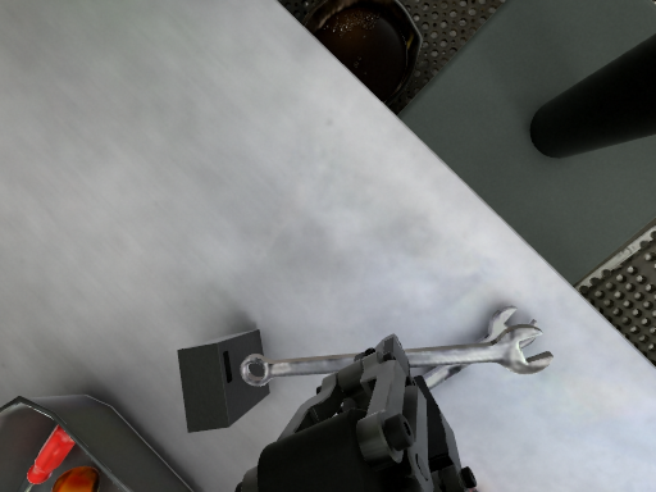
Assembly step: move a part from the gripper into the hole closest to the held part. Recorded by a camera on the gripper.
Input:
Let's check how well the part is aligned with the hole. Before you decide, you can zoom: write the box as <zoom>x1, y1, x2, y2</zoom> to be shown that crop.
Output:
<zoom>180, 270, 350, 440</zoom>
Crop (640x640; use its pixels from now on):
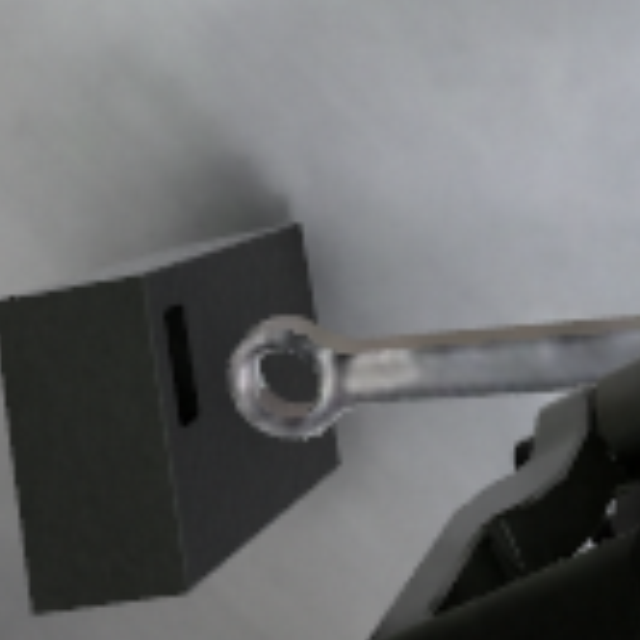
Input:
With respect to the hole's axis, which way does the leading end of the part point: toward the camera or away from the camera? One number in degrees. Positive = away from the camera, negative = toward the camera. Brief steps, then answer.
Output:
If it were straight, the part would be seen about 63° from end-on
It's seen about 63° from end-on
Its back end leans 63 - 63 = 0°
Answer: 0
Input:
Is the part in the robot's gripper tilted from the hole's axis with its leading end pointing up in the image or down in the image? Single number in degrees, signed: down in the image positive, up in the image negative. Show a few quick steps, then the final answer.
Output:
Leading end at (234, 381)
50 mm back along its center line: (540, 358)
If it were straight, that would be at (536, 330)
The difference has a component of 28.1 px down in the image
At about 7.03 px/mm, that's 28.1 / 7.03 = 4.0 mm
Its back end leans asin(4.0 / 50) = 5° that way, so its leading end points up in the image
Answer: -5
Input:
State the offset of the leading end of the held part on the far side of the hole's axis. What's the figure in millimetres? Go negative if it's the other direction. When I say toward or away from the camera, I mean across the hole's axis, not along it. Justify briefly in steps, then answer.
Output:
Leading end at (234, 381), hole at (181, 364)
Gap along the axis ≈ 14.5 mm
Pushed straight in, it lands at (152, 395)
Its miss has a component of 31.6 px toward the camera
Scale that way ≈ 3.21 px/mm
Offset = 31.6 / 3.21 = 9.8 mm
Answer: -9.8
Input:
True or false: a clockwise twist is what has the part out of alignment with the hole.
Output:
False
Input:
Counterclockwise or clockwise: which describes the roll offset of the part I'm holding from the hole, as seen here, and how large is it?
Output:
Counterclockwise, 18°.
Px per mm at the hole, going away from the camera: 3.1
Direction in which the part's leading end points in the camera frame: [-0.97, 0.14, 0.21]
